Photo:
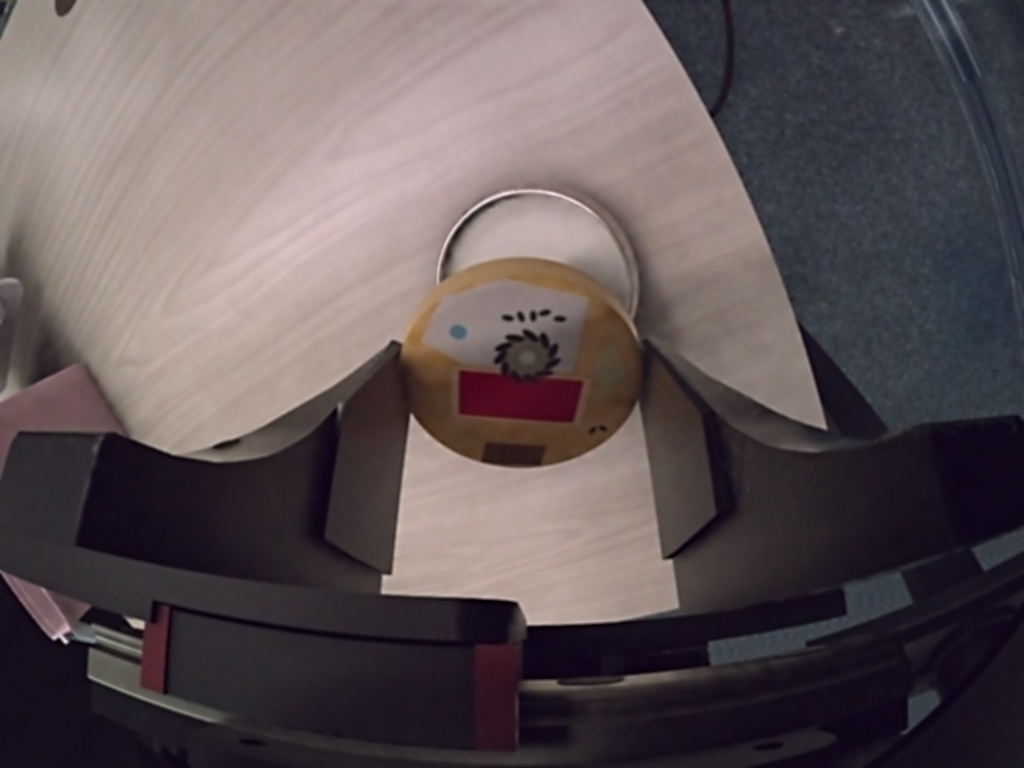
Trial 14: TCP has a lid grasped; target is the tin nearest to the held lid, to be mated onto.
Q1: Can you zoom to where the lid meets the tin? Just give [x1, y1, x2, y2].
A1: [340, 120, 770, 550]
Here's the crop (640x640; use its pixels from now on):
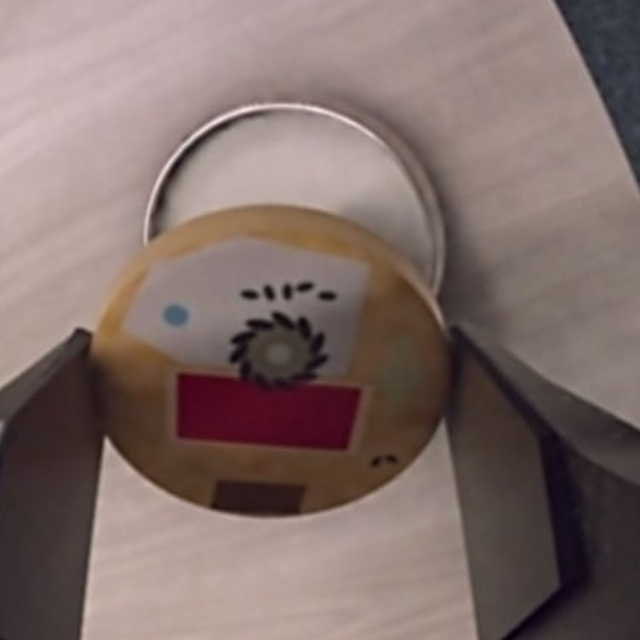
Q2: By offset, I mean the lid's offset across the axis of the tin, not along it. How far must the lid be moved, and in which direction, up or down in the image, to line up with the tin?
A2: 17 mm up
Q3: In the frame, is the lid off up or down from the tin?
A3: down
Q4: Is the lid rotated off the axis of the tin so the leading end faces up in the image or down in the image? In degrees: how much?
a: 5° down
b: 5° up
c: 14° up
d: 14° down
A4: c
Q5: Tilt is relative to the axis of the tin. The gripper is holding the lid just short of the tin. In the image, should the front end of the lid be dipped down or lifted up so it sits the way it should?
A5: down
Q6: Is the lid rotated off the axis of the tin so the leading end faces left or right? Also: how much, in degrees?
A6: left, 13°
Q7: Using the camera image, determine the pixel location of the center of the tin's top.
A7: [282, 253]
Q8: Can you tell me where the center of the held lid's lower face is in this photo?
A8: [269, 366]
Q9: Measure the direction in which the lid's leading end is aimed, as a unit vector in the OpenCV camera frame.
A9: [0.02, -0.62, 0.78]
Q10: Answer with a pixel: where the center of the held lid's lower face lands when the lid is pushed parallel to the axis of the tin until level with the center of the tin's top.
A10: [293, 330]
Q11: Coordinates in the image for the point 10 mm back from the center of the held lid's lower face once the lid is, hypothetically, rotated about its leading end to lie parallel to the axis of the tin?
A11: [256, 386]
